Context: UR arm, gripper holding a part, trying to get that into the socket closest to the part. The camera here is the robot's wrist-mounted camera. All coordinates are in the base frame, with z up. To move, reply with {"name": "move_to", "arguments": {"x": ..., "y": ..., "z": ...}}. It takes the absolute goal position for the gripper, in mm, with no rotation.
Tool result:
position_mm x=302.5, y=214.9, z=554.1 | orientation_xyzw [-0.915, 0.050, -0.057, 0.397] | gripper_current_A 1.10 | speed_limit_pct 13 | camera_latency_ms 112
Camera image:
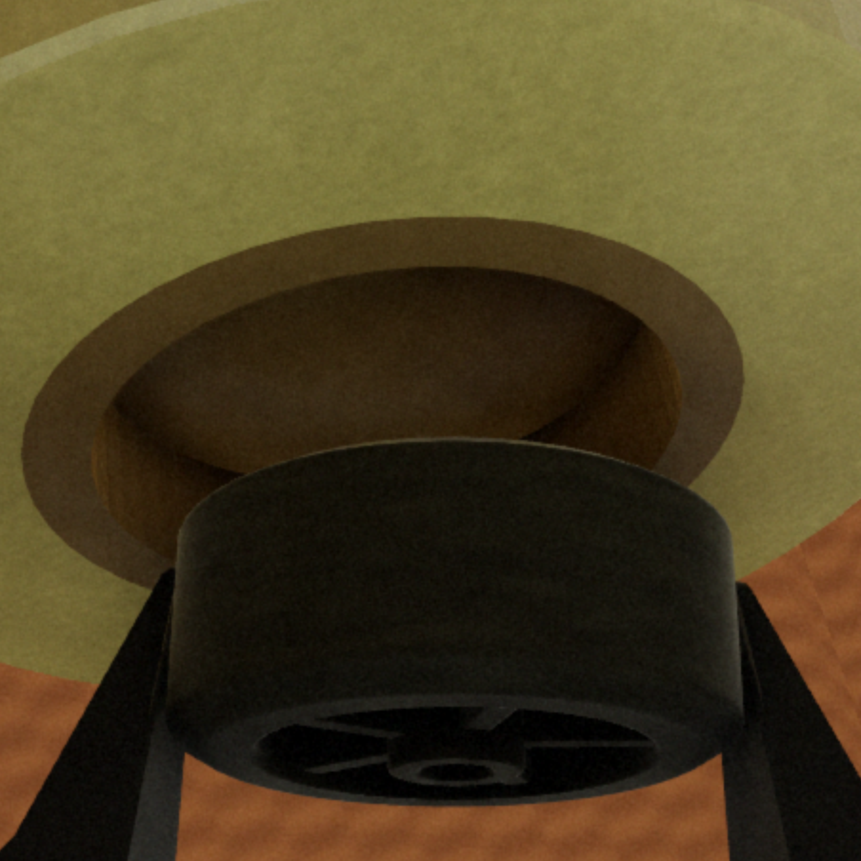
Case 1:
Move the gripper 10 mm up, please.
{"name": "move_to", "arguments": {"x": 302.5, "y": 214.9, "z": 564.1}}
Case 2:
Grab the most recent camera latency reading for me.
112 ms
